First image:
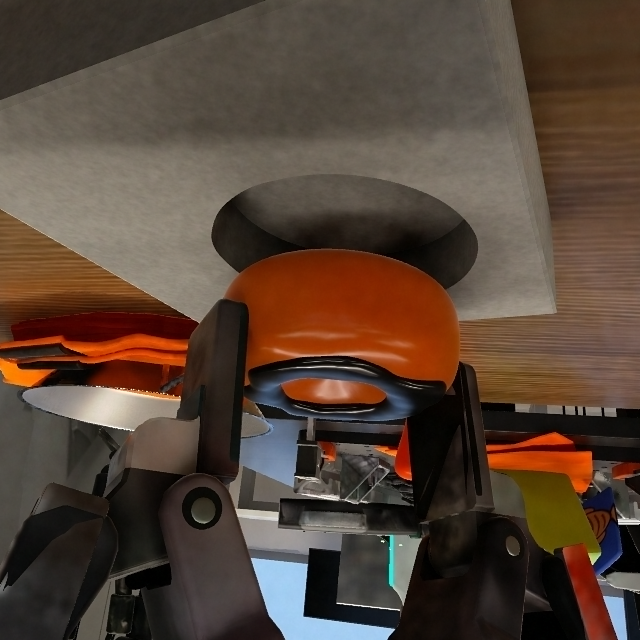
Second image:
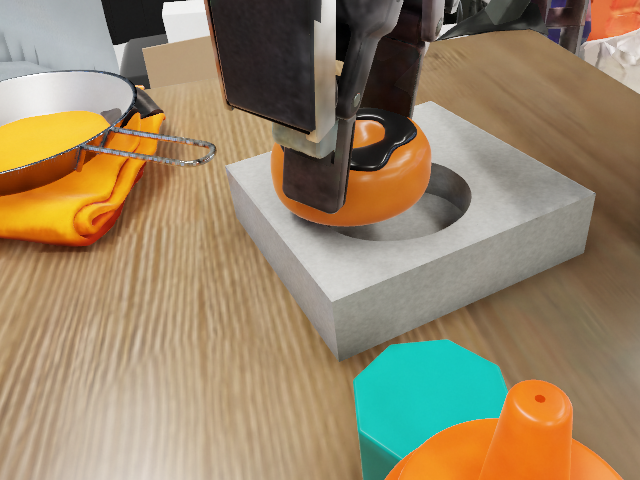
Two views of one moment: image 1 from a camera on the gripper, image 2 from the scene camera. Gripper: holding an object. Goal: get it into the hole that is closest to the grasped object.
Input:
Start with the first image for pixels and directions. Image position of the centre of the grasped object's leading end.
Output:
(340, 298)

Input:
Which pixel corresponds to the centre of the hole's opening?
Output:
(343, 254)

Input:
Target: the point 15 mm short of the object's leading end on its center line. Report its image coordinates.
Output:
(336, 353)

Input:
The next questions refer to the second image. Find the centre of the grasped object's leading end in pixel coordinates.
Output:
(351, 189)

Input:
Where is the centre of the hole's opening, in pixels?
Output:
(391, 195)

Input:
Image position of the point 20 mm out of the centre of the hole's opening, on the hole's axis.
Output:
(389, 151)

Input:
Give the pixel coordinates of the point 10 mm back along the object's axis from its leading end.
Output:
(350, 168)

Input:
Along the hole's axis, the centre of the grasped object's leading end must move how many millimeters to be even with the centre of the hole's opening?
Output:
4.6 mm

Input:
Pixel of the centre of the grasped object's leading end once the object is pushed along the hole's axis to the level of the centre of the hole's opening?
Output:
(352, 199)

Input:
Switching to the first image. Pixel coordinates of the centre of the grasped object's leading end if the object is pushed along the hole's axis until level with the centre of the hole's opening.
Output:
(341, 282)

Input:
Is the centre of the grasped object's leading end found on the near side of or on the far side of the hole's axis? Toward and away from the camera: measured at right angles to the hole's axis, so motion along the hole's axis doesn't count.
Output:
Far side

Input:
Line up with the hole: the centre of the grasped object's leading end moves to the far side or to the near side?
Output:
Near side

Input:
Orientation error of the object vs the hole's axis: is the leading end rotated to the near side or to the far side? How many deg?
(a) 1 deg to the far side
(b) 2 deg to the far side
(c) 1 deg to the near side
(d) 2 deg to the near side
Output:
b

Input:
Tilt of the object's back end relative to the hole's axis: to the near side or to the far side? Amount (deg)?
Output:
2 deg to the near side
